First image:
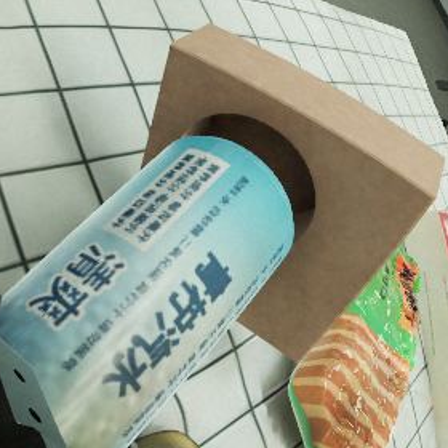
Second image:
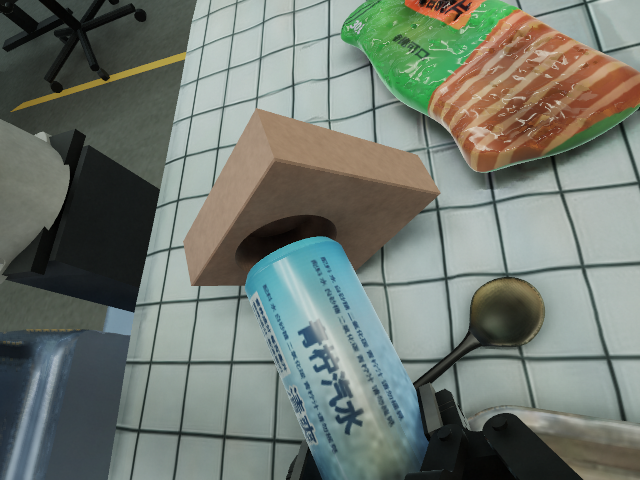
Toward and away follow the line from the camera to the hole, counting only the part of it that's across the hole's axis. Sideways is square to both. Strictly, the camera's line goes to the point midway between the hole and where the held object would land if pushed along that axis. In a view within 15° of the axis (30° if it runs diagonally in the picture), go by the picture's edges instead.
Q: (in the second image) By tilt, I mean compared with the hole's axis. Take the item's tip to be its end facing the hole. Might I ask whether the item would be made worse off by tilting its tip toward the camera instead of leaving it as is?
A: Yes
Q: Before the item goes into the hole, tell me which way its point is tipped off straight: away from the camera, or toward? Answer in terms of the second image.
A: Toward
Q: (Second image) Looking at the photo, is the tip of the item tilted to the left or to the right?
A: To the left.
